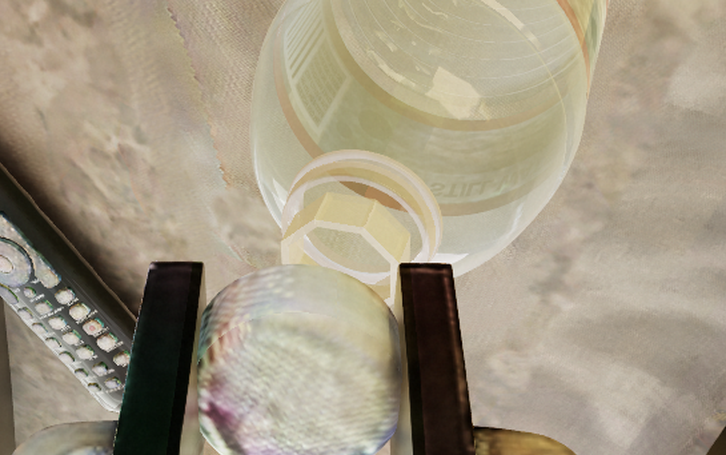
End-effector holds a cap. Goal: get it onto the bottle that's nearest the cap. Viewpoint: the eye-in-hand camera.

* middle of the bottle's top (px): (339, 271)
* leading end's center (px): (297, 352)
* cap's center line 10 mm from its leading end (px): (296, 401)
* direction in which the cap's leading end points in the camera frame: [0.04, -0.57, 0.82]
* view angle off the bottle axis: 43°
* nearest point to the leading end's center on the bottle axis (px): (260, 444)
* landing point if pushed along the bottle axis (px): (377, 178)
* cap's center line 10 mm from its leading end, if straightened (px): (272, 407)
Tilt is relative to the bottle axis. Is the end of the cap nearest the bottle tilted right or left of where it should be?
left
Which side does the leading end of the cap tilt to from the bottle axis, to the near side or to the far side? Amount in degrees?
14° to the far side
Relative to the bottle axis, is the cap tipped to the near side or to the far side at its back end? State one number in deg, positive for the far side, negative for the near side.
-14
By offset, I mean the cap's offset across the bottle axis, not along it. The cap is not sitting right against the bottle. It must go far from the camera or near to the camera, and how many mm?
Far from the camera, by 20.8 mm.
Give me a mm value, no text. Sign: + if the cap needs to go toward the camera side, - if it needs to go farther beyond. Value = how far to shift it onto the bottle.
-20.8
